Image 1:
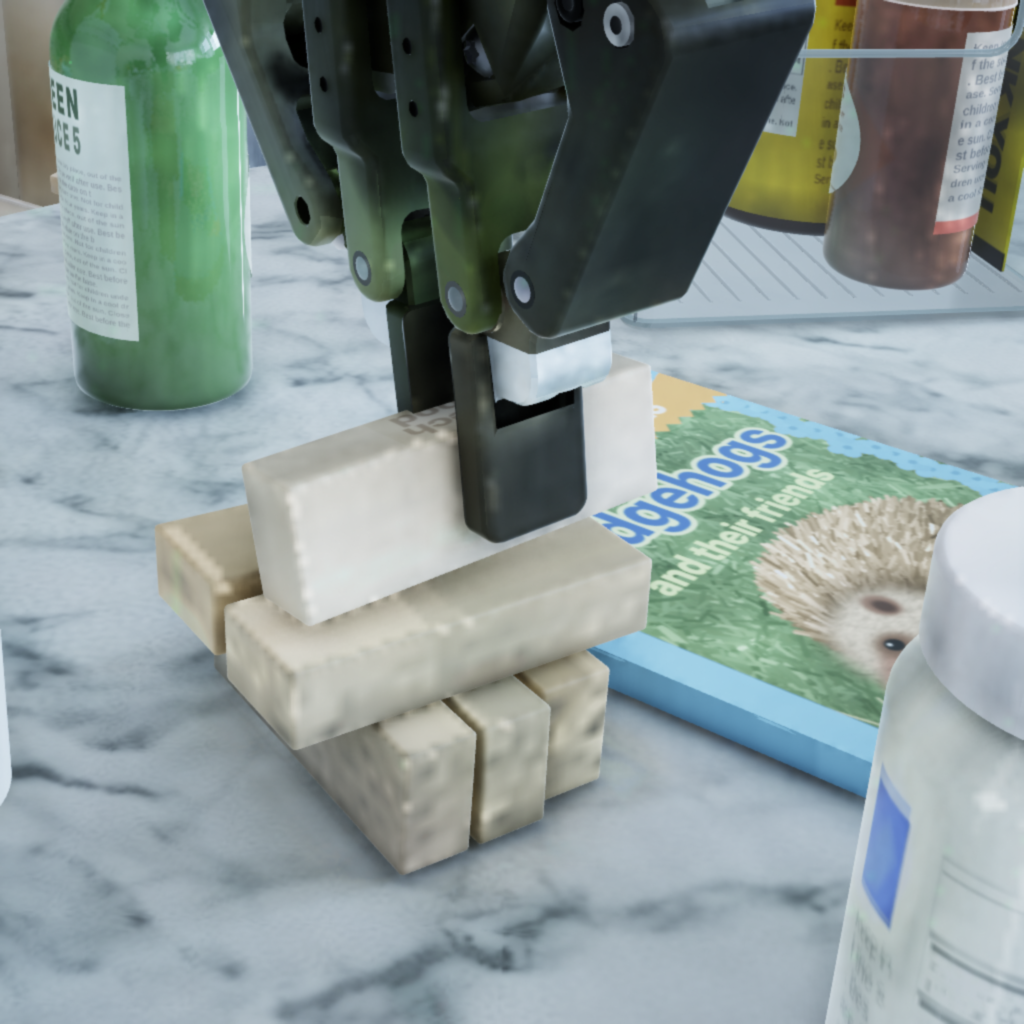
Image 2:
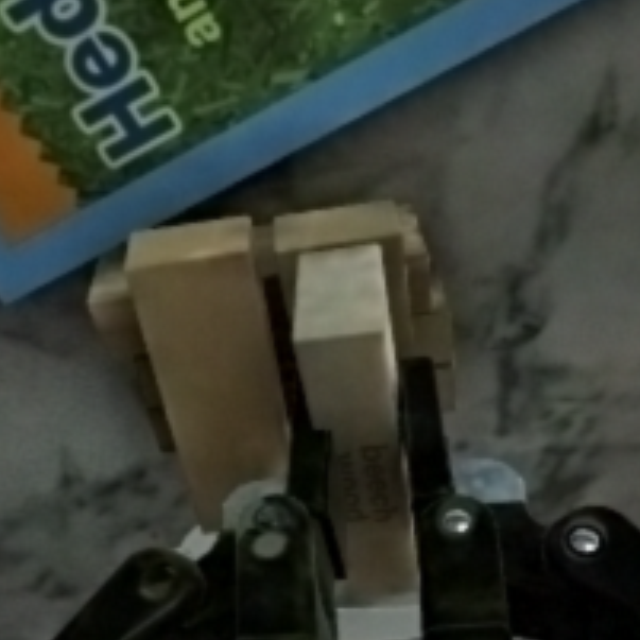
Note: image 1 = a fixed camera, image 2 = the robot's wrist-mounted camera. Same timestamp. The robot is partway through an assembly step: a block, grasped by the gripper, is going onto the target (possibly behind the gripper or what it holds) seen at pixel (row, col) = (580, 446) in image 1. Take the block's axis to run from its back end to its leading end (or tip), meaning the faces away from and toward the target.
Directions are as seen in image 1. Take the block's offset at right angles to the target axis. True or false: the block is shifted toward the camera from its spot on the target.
False
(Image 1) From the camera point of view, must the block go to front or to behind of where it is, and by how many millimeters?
To front, 2.2 mm
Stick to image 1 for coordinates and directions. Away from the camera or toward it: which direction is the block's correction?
Toward the camera.
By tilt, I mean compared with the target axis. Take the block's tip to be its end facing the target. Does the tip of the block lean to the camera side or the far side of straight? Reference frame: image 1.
It leans to the camera side, by 3°.
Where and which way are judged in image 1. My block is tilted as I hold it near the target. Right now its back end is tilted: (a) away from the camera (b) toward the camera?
a
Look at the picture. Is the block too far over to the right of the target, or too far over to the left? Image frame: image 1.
right
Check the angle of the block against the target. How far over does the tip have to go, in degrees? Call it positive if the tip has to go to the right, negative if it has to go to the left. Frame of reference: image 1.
-7°
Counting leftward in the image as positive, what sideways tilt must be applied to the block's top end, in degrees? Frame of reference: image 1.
-7°
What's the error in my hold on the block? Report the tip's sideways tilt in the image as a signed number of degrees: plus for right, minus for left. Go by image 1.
7°
